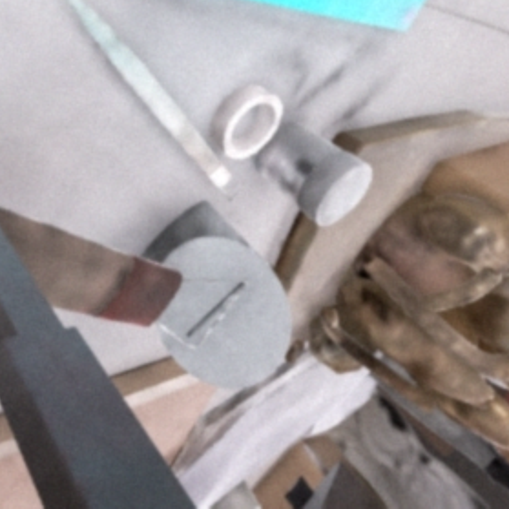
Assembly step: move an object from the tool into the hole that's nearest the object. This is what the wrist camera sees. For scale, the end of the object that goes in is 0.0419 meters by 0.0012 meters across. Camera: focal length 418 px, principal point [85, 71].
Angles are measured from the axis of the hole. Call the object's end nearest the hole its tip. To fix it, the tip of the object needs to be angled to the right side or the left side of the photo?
It needs to be angled to the left side.
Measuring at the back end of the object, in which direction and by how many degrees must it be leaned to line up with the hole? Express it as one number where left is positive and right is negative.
-25°
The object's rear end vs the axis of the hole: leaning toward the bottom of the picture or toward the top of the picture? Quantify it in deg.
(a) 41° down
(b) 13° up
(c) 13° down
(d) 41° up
b
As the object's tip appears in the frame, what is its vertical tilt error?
Tip tilted down
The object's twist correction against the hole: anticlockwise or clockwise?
The twist correction is clockwise.
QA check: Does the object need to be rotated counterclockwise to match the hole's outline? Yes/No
No
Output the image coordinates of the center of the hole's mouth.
[217, 308]
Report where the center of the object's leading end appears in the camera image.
[222, 315]
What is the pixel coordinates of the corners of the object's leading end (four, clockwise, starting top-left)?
[247, 281], [249, 282], [197, 349], [196, 347]
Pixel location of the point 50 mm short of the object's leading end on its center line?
[158, 296]
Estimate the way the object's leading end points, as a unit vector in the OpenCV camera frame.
[0.70, 0.47, 0.54]
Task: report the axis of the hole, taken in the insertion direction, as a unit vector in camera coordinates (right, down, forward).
[0.35, 0.36, 0.87]
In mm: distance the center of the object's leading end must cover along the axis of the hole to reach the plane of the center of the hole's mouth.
Hard to tell from nearly end-on: about 0 to 24 mm. A side view would settle it.
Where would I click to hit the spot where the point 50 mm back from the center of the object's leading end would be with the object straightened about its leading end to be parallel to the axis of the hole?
[214, 335]
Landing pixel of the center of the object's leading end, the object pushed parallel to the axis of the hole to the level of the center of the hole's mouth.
[224, 309]
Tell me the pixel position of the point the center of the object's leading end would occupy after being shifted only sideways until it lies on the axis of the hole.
[214, 313]
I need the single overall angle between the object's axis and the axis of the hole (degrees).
29°
